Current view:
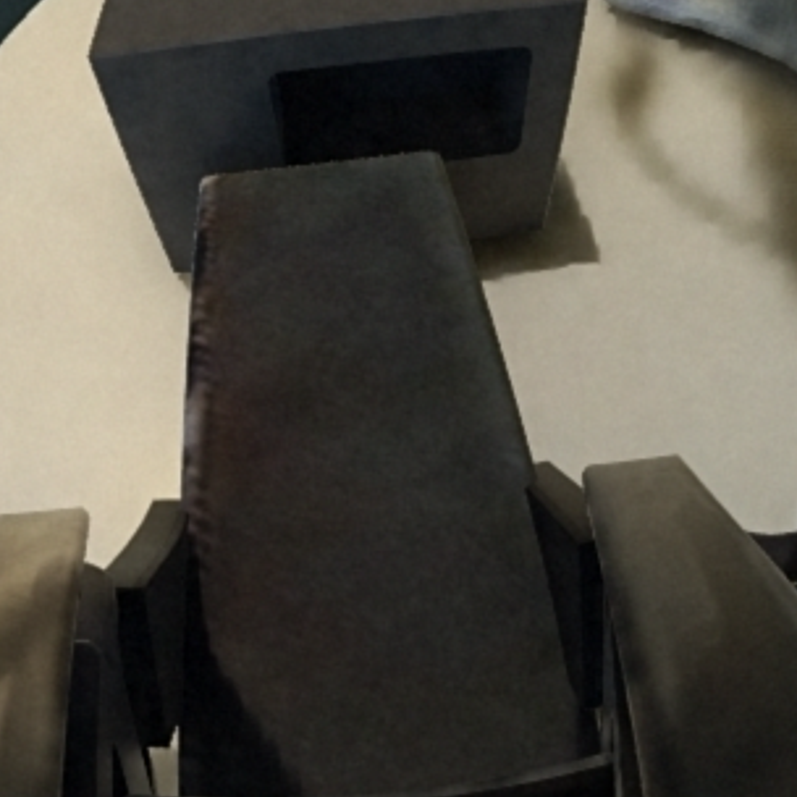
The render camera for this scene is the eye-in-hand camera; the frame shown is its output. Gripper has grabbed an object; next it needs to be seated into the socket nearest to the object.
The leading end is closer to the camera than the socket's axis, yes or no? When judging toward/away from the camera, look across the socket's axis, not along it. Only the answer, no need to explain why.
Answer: No
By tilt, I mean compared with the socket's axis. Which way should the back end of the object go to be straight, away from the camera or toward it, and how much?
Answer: Away from the camera, 6 degrees.
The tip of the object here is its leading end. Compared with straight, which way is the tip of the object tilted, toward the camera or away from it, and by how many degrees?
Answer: Away from the camera, 6°
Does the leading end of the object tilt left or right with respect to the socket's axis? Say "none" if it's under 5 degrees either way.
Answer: none
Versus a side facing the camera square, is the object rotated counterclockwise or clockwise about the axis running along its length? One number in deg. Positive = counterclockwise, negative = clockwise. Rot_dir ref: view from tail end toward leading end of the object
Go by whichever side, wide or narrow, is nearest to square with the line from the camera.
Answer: +1
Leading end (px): x=325, y=206
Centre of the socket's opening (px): x=404, y=115
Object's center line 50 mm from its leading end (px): x=347, y=405
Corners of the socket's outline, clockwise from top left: x=266, y=73, x=533, y=43, x=519, y=151, x=286, y=180
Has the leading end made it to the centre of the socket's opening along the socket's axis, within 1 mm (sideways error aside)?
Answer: No
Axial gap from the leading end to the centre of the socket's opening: 8.7 mm
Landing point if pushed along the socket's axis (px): x=322, y=176
